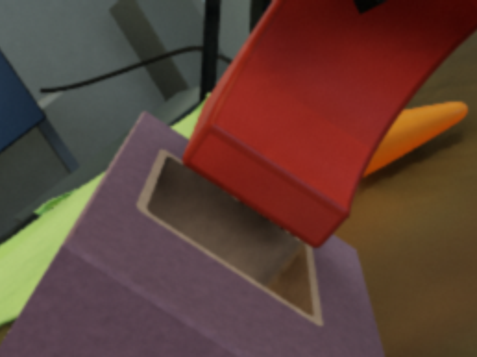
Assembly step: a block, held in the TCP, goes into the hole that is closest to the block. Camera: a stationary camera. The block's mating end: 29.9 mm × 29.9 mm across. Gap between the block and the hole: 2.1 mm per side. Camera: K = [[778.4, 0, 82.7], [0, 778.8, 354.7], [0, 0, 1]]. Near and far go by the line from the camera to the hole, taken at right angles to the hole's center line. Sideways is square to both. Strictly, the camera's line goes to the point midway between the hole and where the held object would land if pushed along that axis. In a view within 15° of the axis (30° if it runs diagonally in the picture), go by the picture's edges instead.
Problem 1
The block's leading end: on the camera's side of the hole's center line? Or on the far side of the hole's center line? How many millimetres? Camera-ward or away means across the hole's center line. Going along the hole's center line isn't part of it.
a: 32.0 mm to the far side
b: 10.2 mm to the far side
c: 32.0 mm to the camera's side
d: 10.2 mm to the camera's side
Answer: b
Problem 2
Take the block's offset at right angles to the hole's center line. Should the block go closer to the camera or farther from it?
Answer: Closer
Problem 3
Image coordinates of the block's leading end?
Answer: (255, 175)
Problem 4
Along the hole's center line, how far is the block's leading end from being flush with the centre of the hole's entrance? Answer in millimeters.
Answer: 7.9 mm
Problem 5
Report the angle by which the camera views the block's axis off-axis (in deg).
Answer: 68°
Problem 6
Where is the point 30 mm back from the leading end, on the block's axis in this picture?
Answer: (362, 37)
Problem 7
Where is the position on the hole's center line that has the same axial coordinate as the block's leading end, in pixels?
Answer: (260, 195)
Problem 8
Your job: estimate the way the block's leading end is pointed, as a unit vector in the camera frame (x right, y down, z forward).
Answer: [-0.45, 0.62, 0.64]
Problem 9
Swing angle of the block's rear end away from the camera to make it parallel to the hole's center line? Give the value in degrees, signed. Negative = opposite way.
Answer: 9
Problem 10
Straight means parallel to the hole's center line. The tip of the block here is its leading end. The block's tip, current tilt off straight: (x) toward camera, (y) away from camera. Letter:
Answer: y
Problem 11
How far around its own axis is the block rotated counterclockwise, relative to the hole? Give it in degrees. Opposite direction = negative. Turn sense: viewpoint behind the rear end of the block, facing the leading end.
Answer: 1
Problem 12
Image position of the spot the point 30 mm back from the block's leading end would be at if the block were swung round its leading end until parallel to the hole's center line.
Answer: (361, 32)
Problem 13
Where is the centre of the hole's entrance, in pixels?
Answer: (234, 229)
